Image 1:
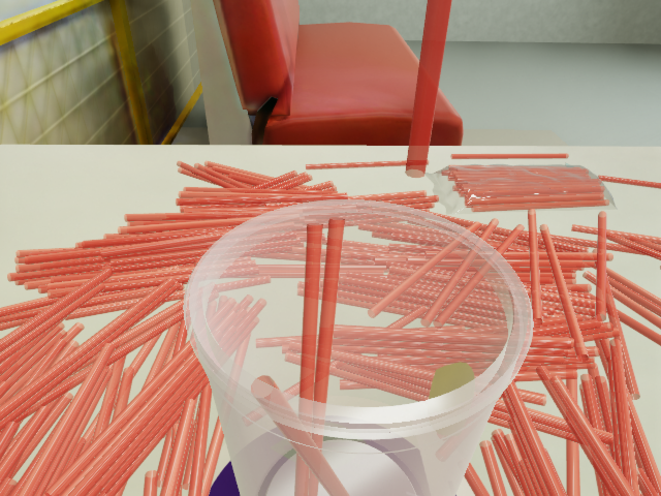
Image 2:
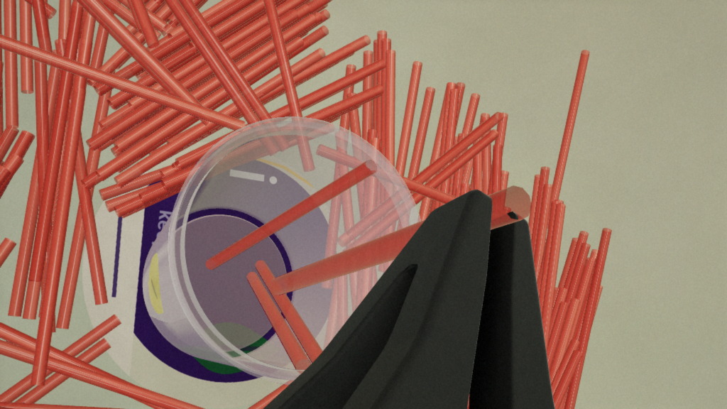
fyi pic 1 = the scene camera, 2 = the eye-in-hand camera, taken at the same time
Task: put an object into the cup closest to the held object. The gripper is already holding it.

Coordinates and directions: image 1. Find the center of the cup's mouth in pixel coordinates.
x=357, y=280
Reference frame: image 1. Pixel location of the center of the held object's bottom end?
x=415, y=173
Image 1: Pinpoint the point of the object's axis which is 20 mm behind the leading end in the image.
x=425, y=103
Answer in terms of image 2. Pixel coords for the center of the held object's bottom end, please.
x=278, y=286
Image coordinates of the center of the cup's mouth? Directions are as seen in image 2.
x=307, y=246
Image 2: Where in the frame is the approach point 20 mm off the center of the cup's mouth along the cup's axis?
x=328, y=237
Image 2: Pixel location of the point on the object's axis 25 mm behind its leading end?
x=305, y=276
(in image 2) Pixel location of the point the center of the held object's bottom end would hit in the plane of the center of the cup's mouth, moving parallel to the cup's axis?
x=256, y=292
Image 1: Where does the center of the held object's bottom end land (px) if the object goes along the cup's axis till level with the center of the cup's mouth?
x=405, y=243
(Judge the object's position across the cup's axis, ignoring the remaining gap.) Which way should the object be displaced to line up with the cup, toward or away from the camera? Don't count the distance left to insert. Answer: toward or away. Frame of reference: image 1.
toward
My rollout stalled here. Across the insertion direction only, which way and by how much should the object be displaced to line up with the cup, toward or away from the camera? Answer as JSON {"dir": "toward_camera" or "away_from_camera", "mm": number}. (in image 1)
{"dir": "toward_camera", "mm": 20.5}
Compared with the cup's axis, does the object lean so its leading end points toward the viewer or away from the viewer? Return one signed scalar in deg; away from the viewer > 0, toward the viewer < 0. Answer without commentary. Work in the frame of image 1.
0
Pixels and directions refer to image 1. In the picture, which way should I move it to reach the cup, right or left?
left
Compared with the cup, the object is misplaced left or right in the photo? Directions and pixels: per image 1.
Right
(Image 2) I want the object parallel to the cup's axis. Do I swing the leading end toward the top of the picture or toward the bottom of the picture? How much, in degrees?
1 deg up
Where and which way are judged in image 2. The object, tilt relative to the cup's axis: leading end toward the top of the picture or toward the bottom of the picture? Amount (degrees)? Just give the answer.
1 deg down
